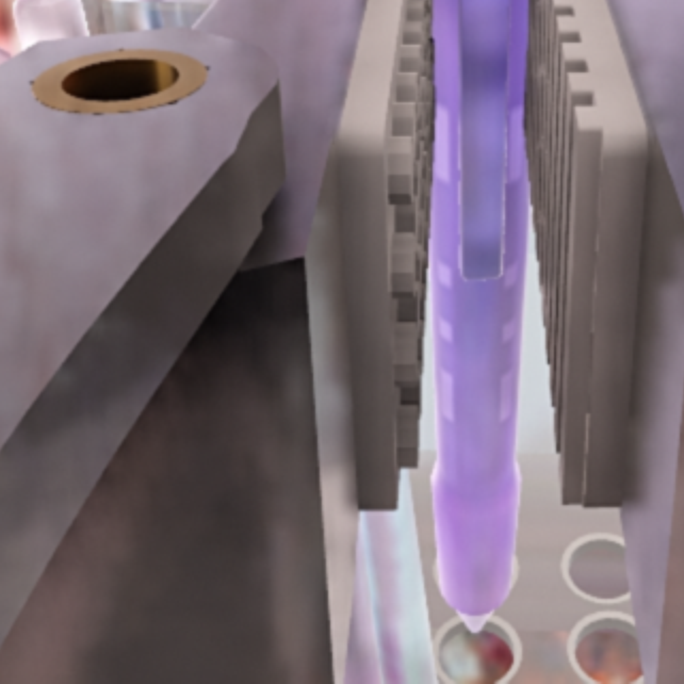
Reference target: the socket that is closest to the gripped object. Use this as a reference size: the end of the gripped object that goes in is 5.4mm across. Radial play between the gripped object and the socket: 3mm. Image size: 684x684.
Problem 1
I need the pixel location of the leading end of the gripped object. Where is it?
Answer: (474, 629)

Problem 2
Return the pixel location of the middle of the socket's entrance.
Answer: (476, 651)

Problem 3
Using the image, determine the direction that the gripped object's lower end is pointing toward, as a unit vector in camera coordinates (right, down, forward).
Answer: [-0.03, 0.70, 0.71]

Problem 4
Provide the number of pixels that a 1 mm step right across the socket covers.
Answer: 6.7

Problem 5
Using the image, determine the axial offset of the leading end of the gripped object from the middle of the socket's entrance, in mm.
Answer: 1.0 mm

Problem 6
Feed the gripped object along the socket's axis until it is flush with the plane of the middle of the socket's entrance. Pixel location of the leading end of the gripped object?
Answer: (474, 633)

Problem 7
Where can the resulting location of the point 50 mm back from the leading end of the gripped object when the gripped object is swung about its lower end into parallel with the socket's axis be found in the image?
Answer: (476, 390)

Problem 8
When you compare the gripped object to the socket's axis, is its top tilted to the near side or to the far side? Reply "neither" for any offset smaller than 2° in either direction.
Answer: Near side

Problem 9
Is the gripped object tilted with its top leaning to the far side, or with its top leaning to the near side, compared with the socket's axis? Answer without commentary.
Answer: Near side

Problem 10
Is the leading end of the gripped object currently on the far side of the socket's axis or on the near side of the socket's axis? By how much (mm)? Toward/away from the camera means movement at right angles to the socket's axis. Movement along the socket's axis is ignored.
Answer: Far side, 3.1 mm

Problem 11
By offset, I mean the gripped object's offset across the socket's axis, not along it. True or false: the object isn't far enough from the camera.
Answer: False
